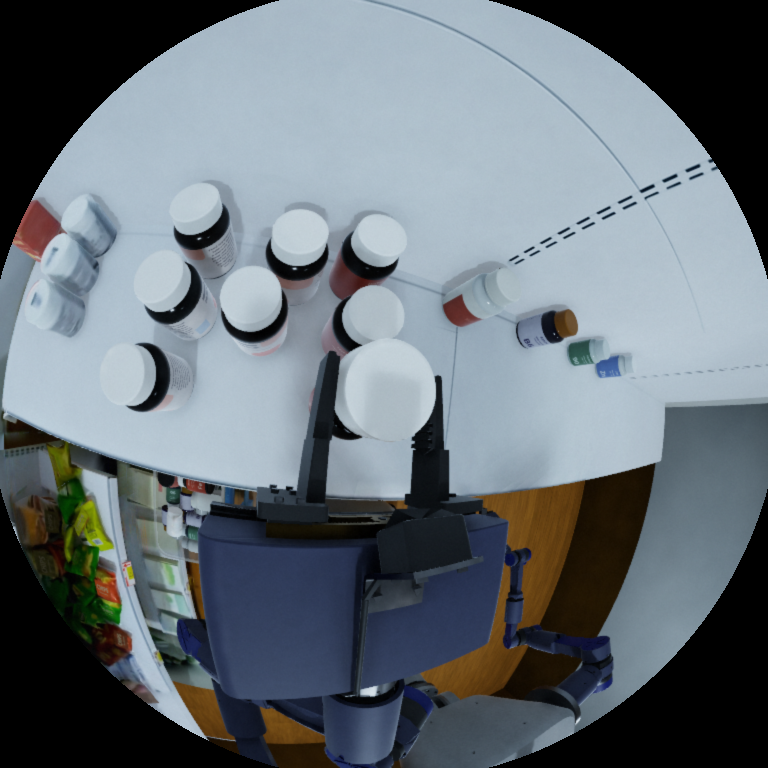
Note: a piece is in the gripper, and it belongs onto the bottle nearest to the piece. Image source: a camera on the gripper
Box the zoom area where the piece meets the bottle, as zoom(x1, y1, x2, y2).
zoom(260, 320, 430, 490)
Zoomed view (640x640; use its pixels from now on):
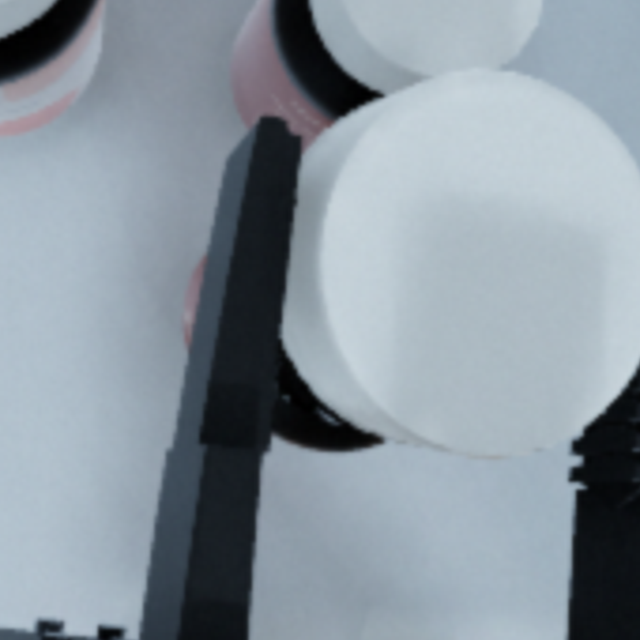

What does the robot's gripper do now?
Swing the piece's back end 5 degrees left, pivoting on its leading end. Move the piece 9.4 mm right and 8.6 mm down in the image. Then guide it straight on.
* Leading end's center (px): (440, 268)
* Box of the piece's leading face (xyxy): [267, 92, 590, 445]
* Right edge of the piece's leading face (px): (591, 270)
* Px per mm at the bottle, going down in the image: 5.1
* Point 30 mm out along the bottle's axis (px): (427, 327)
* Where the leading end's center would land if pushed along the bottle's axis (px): (331, 280)
